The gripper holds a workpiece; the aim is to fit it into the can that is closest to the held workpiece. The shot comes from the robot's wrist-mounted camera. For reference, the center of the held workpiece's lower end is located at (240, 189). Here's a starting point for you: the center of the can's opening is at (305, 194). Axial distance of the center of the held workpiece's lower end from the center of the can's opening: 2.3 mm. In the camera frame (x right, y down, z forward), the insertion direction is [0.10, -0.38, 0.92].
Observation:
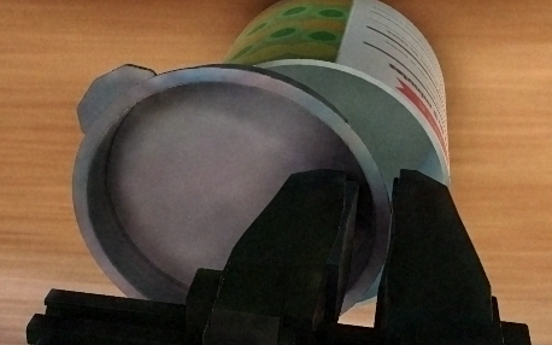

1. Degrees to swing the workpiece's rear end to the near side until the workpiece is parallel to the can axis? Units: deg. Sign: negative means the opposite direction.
+2
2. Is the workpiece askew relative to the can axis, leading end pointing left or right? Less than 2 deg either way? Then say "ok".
ok
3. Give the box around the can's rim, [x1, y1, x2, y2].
[172, 64, 445, 308]
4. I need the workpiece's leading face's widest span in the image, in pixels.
274 px
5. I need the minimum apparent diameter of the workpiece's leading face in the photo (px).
229 px
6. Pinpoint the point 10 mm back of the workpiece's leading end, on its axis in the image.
(230, 215)
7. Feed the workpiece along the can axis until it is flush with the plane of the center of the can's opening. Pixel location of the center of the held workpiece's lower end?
(242, 184)
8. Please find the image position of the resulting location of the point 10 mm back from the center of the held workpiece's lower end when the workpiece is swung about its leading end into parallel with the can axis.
(230, 213)
